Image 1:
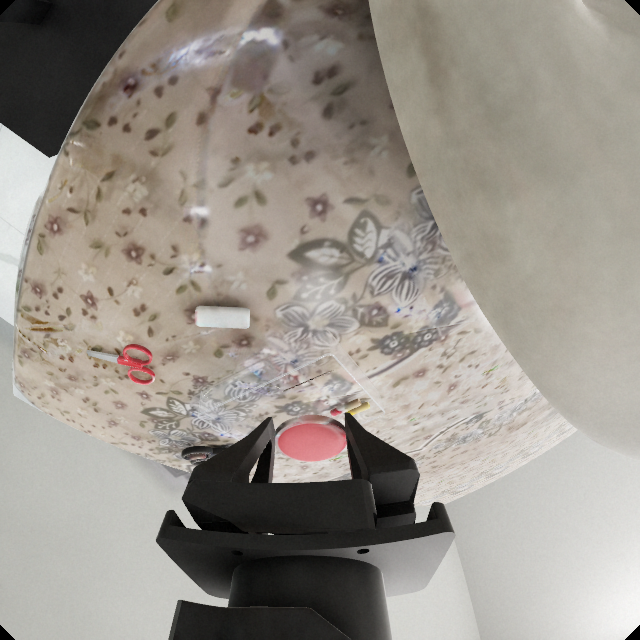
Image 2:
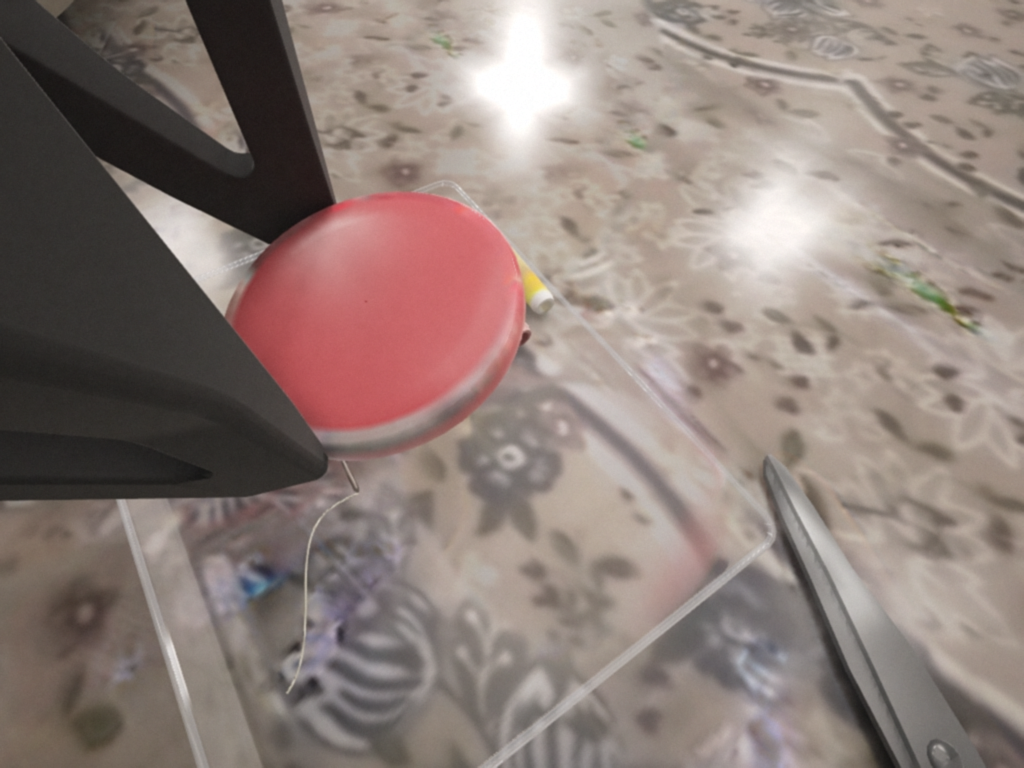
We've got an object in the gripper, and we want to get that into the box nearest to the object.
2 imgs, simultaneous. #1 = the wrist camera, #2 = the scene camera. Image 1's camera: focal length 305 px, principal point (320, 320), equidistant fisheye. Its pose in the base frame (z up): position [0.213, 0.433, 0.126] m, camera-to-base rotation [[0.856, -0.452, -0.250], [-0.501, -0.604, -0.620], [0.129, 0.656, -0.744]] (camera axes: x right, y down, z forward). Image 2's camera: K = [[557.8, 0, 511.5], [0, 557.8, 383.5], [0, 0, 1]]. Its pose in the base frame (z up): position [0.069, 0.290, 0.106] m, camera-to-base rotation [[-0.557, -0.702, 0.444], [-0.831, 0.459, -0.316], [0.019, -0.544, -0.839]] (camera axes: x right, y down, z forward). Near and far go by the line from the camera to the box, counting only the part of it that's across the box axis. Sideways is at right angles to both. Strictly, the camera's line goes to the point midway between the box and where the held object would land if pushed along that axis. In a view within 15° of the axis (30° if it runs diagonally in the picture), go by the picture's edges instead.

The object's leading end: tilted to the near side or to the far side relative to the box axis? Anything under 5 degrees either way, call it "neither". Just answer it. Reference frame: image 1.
Far side
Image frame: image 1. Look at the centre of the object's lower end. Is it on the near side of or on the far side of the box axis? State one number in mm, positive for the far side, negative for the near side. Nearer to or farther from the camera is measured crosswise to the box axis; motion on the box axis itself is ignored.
0.3
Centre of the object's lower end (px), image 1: (310, 436)
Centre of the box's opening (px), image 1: (294, 417)
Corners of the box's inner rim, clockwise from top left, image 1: (196, 416), (330, 353), (385, 413), (272, 456)
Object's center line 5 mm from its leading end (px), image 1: (311, 442)
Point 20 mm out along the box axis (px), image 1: (296, 444)
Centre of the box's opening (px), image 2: (389, 420)
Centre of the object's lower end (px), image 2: (378, 321)
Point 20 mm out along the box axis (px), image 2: (366, 352)
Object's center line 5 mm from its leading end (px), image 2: (367, 303)
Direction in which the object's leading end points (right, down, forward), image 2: [0.14, 0.46, 0.87]
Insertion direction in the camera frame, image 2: [-0.02, 0.54, 0.84]
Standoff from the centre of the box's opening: 15.4 mm
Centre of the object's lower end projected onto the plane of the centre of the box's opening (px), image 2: (393, 375)
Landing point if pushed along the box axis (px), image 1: (308, 416)
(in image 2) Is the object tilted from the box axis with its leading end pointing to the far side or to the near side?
Far side
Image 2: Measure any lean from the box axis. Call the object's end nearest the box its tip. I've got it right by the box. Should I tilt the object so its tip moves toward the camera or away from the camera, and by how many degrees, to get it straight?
Tip toward the camera, 2°
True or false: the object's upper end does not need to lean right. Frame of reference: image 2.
false
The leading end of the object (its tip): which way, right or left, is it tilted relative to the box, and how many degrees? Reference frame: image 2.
Right, 10°
